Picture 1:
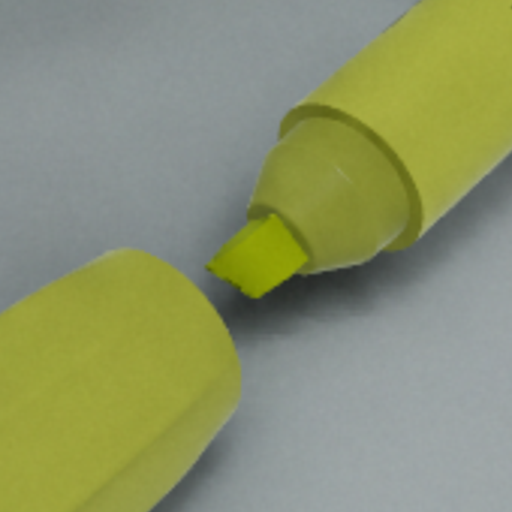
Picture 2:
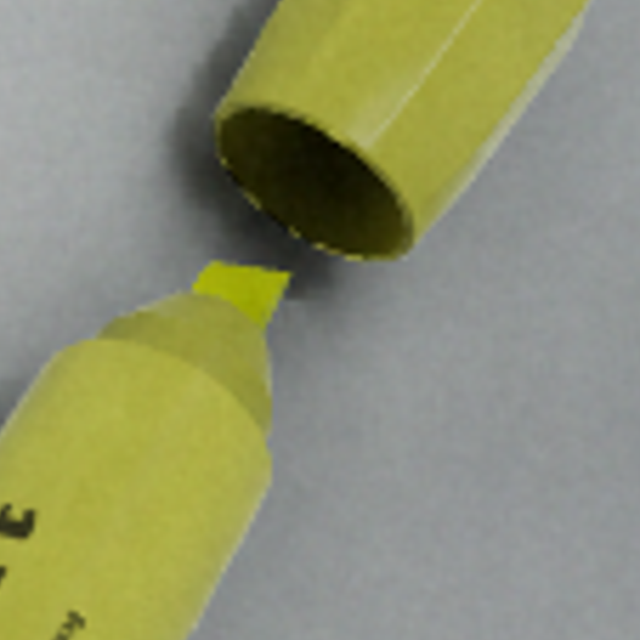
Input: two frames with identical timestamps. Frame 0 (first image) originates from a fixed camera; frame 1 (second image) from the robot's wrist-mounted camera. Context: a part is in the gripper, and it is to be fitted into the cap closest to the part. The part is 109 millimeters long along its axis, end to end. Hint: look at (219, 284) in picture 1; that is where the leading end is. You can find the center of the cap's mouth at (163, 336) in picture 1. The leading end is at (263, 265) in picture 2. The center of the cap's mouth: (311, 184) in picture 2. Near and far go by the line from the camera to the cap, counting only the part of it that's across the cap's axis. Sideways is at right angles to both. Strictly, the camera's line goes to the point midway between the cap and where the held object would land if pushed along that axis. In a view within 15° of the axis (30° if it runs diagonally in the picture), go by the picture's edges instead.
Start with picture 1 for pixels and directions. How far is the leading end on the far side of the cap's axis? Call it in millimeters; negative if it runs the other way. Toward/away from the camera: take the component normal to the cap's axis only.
0
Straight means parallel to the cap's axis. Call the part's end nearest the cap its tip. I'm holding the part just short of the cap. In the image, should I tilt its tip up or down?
Up
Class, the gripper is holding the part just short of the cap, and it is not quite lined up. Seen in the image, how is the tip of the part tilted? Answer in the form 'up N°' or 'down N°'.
down 4°
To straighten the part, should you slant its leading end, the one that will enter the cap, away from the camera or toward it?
toward
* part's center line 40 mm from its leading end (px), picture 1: (503, 32)
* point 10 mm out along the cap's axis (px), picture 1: (241, 276)
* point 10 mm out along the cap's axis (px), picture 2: (232, 294)
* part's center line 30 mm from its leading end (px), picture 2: (62, 603)
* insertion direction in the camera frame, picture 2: [0.49, -0.73, 0.48]
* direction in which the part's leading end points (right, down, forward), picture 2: [0.34, -0.65, 0.67]
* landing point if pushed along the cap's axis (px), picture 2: (319, 186)
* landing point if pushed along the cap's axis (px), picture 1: (161, 329)
